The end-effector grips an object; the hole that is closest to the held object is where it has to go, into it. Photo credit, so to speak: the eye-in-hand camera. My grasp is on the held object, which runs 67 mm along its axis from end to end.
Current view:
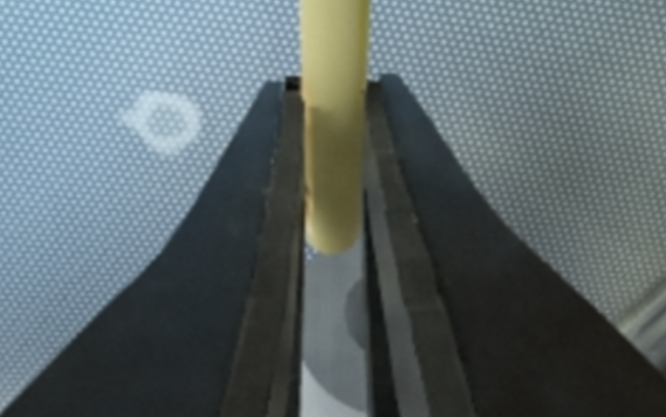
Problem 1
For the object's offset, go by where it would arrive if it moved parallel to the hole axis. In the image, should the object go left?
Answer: No

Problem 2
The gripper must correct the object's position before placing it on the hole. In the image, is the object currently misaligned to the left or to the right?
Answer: To the left

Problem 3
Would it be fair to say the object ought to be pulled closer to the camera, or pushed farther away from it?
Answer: pushed

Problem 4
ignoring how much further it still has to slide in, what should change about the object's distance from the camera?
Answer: make it farther
